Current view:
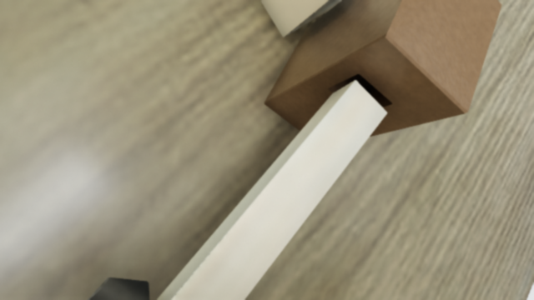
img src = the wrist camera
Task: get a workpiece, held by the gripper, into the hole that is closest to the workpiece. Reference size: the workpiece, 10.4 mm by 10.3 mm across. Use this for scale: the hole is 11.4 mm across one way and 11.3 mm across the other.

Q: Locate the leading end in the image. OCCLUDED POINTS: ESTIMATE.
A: (359, 102)
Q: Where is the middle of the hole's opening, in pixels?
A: (359, 95)
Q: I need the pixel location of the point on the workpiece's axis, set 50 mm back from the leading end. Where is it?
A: (211, 284)
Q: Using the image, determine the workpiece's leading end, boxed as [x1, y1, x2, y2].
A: [332, 79, 388, 122]
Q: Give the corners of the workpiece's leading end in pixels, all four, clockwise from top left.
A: (332, 93), (355, 79), (388, 112), (362, 122)
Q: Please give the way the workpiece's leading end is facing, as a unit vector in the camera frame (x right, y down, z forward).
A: [0.62, -0.72, 0.31]
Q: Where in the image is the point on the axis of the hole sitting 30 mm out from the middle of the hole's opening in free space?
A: (308, 207)
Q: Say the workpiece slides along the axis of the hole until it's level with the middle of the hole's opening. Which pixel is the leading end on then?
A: (364, 91)
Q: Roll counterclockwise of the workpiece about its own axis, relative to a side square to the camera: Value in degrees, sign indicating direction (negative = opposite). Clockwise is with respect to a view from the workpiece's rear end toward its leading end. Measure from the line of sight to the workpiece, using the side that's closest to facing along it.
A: -15
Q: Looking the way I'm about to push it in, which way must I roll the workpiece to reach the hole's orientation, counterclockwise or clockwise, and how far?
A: Clockwise, 7°.
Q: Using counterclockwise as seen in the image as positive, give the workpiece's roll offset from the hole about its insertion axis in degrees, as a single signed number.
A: 7
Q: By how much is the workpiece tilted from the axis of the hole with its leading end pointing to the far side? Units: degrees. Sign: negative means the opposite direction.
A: 0
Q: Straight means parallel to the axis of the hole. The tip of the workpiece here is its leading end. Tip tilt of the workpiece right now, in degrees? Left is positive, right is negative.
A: -12°
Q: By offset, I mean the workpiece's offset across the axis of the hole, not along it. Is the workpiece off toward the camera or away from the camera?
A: toward the camera
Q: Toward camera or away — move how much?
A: 2 mm away from the camera.
